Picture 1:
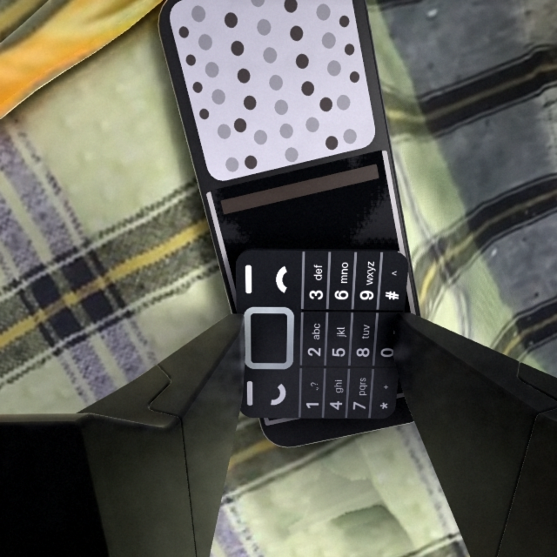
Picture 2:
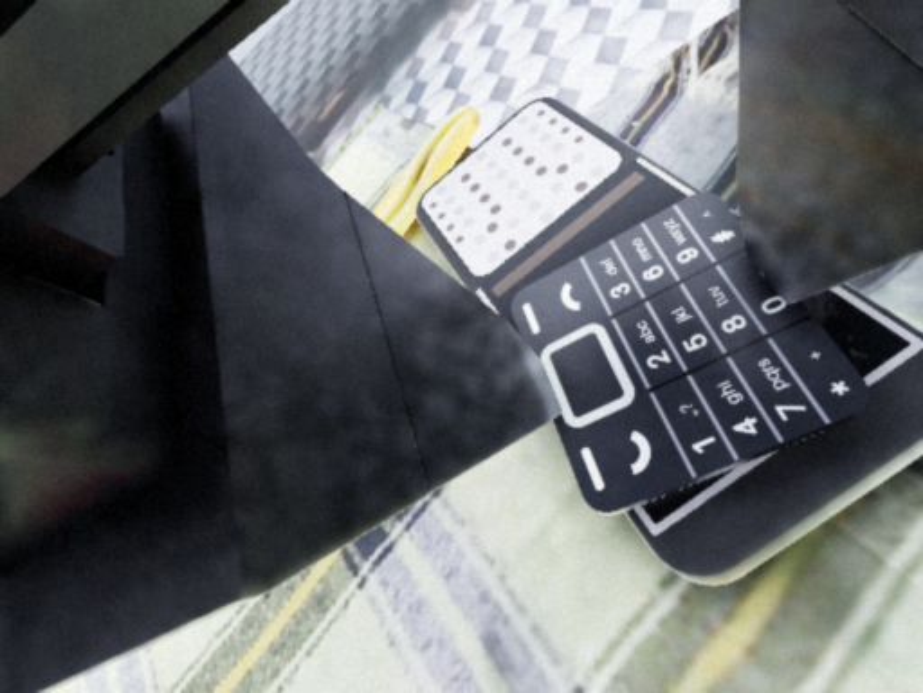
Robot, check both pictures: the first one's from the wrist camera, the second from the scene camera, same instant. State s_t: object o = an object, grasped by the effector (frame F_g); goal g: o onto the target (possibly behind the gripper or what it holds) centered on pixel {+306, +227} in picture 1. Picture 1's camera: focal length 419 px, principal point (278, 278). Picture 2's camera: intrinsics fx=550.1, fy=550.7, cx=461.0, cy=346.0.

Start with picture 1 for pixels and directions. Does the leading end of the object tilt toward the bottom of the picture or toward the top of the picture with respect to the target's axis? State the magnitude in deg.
up, 5 degrees
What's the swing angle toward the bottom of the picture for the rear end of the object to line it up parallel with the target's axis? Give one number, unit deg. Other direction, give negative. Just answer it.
-5
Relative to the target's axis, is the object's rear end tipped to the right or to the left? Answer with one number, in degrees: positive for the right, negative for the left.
0
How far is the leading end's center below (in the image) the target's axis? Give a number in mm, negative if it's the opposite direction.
27.9
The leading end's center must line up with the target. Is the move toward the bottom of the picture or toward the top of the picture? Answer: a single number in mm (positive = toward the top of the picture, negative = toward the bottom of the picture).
27.9
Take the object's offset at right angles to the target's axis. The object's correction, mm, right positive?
-3.3 mm
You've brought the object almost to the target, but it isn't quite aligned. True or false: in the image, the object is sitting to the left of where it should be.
False
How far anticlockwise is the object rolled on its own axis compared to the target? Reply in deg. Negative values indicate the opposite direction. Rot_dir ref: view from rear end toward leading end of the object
-14
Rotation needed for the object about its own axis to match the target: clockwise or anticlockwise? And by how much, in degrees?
anticlockwise, 14 degrees
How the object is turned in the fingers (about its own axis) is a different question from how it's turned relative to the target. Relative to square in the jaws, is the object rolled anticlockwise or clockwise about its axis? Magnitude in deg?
clockwise, 1 degree
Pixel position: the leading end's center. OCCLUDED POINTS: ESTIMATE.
(318, 335)
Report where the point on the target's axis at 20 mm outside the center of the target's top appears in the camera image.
(311, 233)
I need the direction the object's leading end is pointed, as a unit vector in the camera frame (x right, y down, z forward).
[0.00, -0.27, 0.96]
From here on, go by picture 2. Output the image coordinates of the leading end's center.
(658, 346)
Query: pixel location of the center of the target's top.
(589, 259)
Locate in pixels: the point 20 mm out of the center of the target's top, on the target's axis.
(551, 194)
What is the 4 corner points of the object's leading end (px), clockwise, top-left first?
(511, 304), (711, 193), (880, 409), (597, 523)
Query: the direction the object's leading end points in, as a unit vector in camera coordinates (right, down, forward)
[0.48, 0.41, 0.78]
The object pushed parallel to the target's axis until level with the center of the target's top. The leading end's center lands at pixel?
(662, 354)
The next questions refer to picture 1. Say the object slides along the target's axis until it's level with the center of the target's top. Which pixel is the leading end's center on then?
(317, 331)
